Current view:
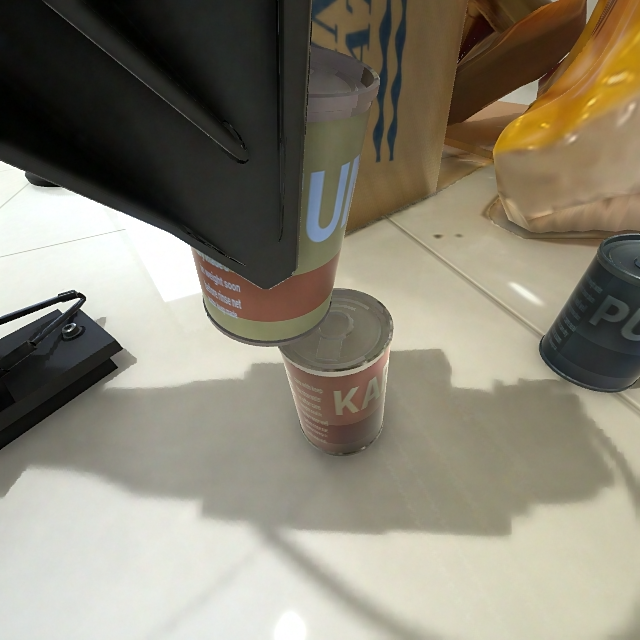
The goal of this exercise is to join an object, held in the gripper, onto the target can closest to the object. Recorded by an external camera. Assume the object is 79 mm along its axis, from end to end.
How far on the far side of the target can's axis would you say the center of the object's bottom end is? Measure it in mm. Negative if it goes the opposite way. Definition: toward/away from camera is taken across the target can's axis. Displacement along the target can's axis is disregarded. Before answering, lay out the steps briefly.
Leading end at (269,295), target can at (333,323)
Gap along the axis ≈ 16.0 mm
Pushed straight on, it lands at (276,322)
Its miss has a component of 10.9 px away from the camera
Scale that way ≈ 1.49 px/mm
Offset = 10.9 / 1.49 = 7.3 mm
=> 7.3
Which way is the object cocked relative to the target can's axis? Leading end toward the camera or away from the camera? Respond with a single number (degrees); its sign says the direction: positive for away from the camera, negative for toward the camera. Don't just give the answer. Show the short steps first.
Leading end at (269,295)
10 mm back along its center line: (269,278)
If it were straight, that would be at (264,276)
The difference has a component of 2.2 px toward the camera
At about 1.39 px/mm, that's 2.2 / 1.39 = 1.6 mm
Its tail end leans asin(1.6 / 10) = 9° that way, so its leading end points away from the camera
=> 9
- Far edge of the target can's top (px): (323,288)
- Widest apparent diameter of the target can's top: 119 px
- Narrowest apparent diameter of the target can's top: 84 px
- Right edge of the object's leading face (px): (330,293)
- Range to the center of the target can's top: 13.5 cm
